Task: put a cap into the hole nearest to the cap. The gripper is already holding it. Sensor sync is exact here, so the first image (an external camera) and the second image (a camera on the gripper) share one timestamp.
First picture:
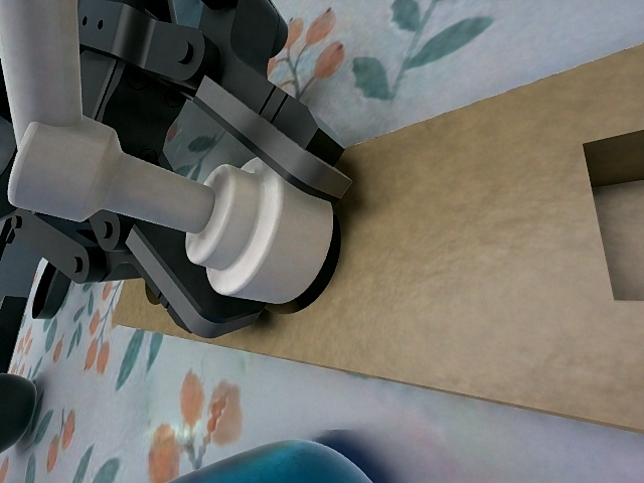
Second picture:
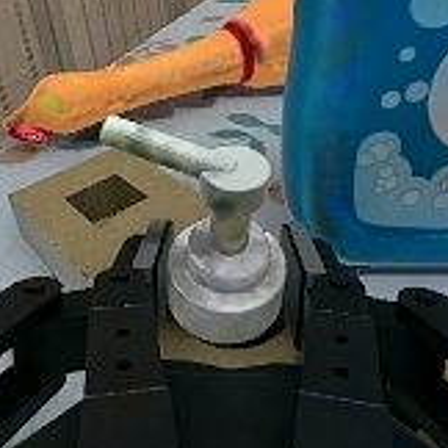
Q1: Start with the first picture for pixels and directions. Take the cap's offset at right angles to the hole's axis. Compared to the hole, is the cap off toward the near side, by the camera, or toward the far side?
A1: Toward the near side, 1.8 mm.

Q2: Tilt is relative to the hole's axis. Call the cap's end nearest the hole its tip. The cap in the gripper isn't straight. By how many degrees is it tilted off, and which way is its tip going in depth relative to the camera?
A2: 9.3°, tip toward the camera

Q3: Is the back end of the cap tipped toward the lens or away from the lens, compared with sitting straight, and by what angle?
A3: Away from the lens, 9.3°

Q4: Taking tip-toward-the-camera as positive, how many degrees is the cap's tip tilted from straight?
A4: 9.3 degrees

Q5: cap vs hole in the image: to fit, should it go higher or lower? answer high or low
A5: low

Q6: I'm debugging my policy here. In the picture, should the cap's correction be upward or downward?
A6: Downward

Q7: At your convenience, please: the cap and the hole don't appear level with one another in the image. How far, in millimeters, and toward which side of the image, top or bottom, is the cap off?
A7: Toward the top, 3.0 mm
